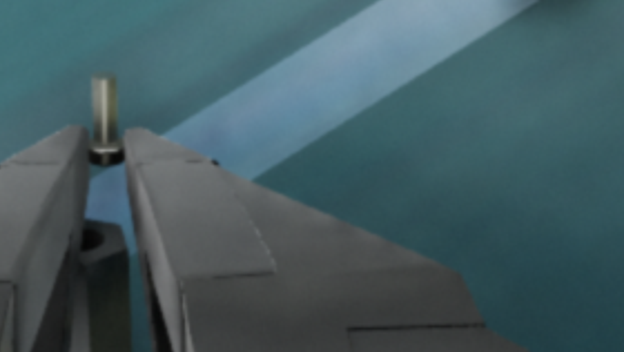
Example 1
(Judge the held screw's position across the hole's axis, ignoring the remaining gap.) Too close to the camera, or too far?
Too far.
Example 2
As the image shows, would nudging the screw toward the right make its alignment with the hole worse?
Yes
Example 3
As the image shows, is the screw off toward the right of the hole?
Yes
